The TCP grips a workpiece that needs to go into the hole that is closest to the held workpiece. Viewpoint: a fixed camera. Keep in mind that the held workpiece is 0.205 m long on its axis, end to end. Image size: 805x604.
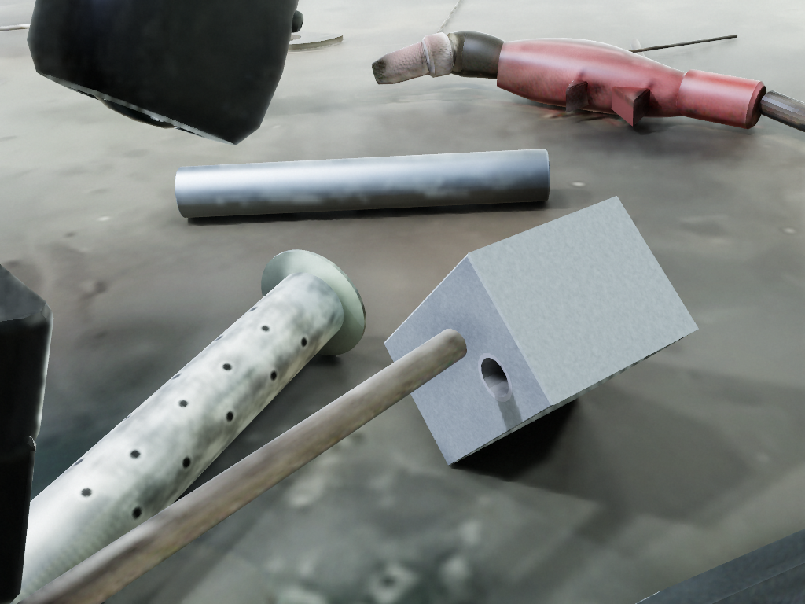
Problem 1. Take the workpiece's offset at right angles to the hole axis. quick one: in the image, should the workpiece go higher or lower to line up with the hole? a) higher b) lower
b
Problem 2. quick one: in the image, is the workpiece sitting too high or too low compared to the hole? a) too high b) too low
a
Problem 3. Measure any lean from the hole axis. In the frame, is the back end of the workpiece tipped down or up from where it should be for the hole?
down
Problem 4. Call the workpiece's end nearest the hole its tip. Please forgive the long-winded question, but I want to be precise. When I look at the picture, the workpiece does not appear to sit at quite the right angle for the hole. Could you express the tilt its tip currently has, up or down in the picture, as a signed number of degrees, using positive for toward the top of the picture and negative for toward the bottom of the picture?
+9°
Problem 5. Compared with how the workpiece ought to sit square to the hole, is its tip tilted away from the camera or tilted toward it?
Away from the camera
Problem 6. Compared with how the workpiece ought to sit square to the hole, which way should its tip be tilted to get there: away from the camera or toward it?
Toward it
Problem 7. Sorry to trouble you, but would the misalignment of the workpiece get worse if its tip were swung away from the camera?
Yes
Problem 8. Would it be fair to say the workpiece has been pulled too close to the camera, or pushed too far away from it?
pulled
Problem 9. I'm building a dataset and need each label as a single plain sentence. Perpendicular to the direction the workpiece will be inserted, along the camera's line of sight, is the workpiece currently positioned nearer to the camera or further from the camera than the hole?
It is positioned nearer to the camera.
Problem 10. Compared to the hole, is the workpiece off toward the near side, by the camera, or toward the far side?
Toward the near side, 3.9 mm.
